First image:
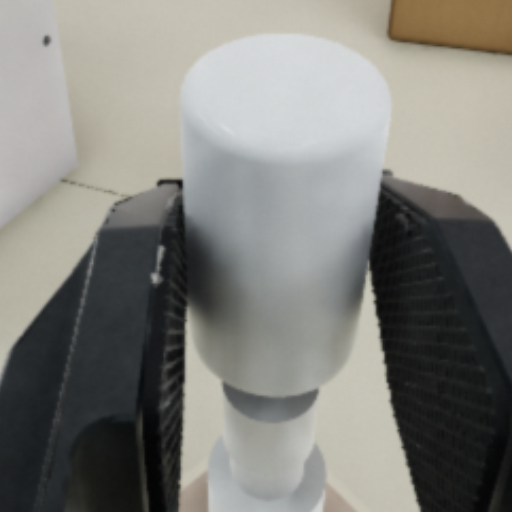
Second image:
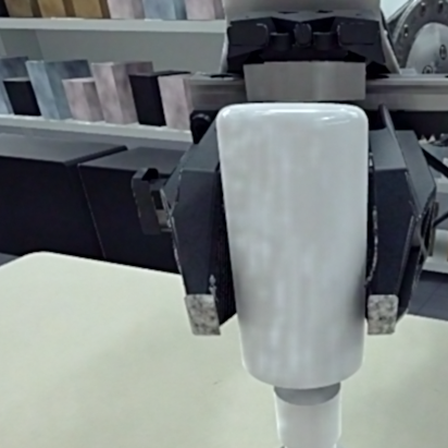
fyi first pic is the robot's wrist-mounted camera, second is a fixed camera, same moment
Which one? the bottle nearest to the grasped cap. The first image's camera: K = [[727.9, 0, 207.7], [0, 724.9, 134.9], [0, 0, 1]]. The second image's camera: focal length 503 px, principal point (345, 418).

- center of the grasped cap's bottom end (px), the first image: (272, 323)
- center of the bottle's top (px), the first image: (270, 376)
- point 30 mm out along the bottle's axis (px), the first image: (276, 221)
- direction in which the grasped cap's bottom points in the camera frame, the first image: [0.02, 0.78, 0.62]
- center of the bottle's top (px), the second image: (307, 382)
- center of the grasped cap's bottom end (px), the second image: (303, 358)
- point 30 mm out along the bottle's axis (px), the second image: (300, 241)
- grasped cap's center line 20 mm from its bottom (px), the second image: (299, 256)
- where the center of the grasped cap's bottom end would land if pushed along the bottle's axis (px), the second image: (305, 390)
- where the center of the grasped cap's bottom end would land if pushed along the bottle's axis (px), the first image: (270, 359)
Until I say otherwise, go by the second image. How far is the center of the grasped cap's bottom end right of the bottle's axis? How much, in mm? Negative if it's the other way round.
-0.4
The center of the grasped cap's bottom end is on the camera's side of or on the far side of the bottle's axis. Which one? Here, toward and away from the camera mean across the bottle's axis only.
camera's side
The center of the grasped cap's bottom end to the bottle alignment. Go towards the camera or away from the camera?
away
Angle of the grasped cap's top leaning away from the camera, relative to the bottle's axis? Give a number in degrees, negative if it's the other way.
+4
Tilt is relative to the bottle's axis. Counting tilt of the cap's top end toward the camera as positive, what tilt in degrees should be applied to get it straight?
4°
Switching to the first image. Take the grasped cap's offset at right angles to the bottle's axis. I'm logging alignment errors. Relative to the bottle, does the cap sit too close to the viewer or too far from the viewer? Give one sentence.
It sits too far from the viewer.
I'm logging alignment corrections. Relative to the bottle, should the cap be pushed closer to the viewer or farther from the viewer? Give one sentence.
It should be pushed closer to the viewer.
